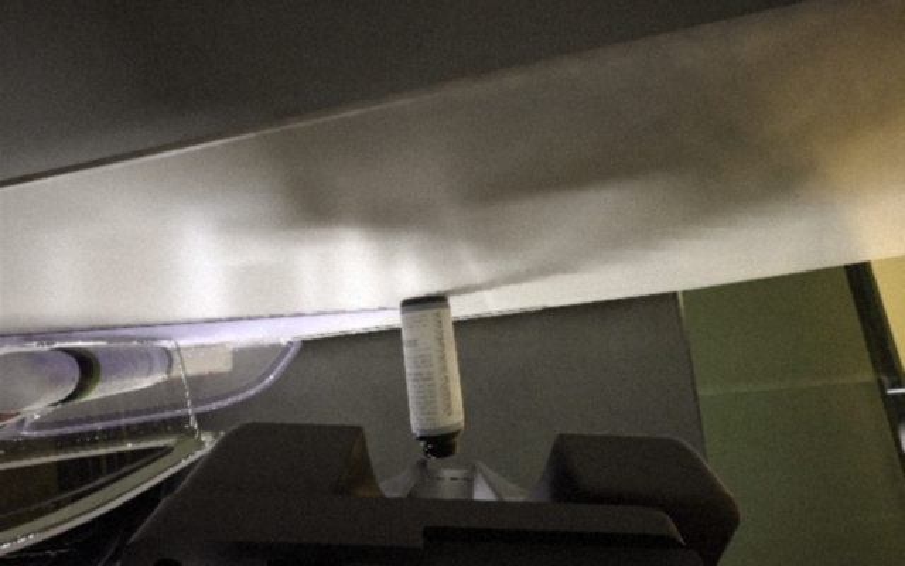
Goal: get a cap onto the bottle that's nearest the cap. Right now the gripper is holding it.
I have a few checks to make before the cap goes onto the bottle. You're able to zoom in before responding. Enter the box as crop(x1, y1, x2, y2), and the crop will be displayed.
crop(380, 400, 530, 550)
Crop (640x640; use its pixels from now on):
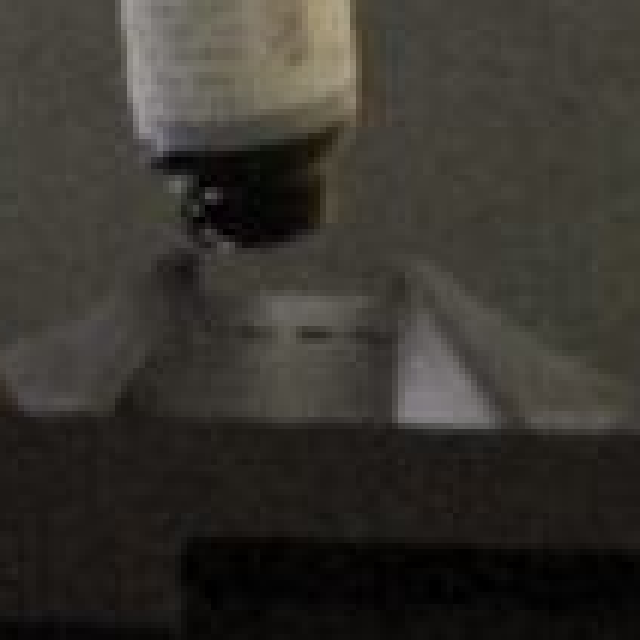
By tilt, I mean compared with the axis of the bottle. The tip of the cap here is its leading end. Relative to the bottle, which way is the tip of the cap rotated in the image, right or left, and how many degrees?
Right, 10 degrees
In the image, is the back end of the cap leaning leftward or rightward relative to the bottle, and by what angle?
Leftward, 10°
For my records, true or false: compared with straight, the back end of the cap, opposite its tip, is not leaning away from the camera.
True
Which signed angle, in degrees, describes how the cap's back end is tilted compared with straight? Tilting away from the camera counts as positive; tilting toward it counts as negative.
-23°
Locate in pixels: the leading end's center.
(297, 297)
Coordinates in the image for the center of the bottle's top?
(259, 218)
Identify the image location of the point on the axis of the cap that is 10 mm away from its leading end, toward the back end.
(293, 412)
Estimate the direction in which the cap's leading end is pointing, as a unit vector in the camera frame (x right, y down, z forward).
[0.04, -0.86, 0.51]
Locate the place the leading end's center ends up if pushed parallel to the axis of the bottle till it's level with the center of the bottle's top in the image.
(289, 220)
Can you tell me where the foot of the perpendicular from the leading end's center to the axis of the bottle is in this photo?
(267, 293)
